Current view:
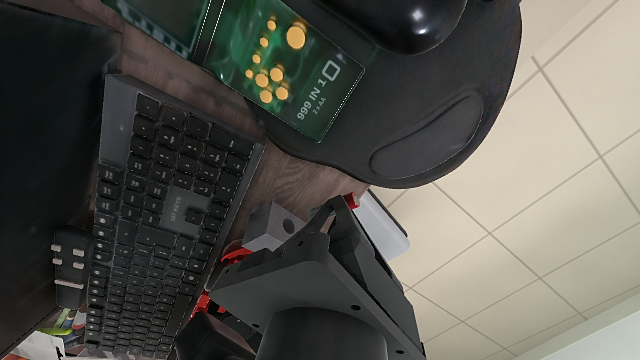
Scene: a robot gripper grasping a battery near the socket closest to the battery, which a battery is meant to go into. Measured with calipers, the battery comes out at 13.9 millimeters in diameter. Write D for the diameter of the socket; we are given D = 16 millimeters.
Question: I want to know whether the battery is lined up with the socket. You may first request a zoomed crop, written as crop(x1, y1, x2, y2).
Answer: crop(270, 160, 380, 270)
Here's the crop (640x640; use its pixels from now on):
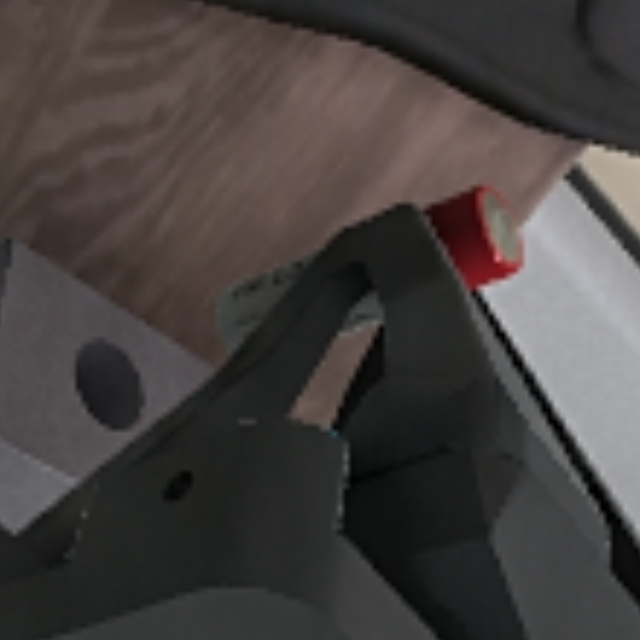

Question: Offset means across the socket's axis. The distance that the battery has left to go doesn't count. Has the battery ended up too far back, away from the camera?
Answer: Yes

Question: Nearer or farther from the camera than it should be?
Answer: farther

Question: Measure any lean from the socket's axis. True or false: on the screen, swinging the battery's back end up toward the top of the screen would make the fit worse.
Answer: False

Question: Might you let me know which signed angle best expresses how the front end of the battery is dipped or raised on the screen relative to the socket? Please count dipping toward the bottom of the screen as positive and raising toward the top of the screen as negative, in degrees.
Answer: -5°

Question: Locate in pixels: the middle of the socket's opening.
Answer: [109, 384]

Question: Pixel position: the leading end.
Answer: [240, 326]

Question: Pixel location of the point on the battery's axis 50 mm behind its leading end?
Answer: [509, 224]

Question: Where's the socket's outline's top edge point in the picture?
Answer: [89, 340]

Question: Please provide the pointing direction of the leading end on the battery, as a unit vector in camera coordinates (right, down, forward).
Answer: [-0.81, 0.38, 0.46]

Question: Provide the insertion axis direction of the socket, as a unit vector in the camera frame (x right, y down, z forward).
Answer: [-0.77, 0.46, 0.44]

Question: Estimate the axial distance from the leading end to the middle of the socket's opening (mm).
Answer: 23.1 mm

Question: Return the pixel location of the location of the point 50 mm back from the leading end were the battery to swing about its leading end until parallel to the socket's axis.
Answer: [497, 198]

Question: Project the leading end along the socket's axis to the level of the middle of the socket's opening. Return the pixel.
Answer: [139, 377]
